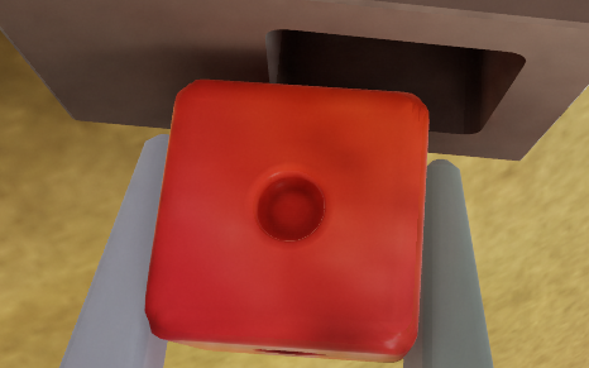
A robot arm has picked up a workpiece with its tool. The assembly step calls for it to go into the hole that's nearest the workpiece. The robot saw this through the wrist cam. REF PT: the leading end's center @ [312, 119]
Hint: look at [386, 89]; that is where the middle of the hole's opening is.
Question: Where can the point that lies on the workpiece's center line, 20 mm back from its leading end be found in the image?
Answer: [299, 252]

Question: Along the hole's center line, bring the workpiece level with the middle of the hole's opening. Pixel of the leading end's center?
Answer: [315, 92]

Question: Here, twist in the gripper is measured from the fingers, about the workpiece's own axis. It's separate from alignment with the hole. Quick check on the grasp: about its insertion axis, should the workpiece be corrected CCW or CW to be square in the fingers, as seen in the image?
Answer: CW

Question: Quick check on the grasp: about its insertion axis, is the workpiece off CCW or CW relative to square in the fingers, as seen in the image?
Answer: CCW

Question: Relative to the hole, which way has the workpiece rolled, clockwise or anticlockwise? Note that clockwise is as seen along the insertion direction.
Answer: Anticlockwise

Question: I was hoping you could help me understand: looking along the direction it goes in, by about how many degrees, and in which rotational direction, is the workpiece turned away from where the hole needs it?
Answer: 5° counterclockwise

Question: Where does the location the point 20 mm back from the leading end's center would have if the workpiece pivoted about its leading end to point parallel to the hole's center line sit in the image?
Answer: [299, 252]

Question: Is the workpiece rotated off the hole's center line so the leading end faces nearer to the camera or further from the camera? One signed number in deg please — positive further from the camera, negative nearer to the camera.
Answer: -1

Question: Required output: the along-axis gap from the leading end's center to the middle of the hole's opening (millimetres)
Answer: 4.4

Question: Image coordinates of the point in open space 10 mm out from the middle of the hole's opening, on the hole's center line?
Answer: [381, 153]

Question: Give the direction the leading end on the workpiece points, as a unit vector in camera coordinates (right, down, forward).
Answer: [0.07, -0.95, 0.31]

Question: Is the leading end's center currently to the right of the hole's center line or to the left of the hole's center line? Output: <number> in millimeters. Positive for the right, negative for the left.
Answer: -10.5

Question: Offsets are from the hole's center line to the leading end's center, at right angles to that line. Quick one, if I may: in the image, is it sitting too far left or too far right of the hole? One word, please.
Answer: left

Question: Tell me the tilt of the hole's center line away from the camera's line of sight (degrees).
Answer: 68

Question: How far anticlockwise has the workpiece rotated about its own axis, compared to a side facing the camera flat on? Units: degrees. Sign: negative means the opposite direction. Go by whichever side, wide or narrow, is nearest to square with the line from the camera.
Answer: 6

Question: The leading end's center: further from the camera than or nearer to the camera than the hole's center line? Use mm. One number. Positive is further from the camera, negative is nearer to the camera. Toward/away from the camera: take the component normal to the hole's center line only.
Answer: 3.9

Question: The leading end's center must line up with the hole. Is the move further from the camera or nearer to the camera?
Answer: Nearer
